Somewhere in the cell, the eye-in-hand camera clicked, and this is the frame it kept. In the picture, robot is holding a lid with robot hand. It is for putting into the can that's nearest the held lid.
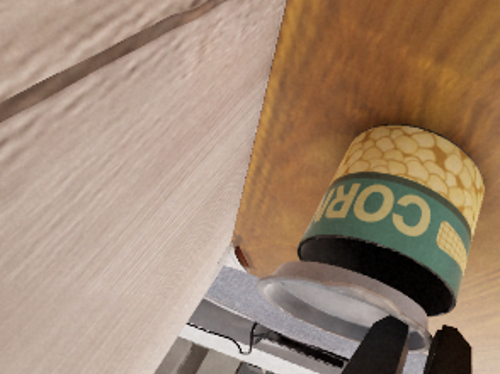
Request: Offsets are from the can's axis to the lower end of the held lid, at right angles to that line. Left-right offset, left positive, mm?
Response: 5.6 mm
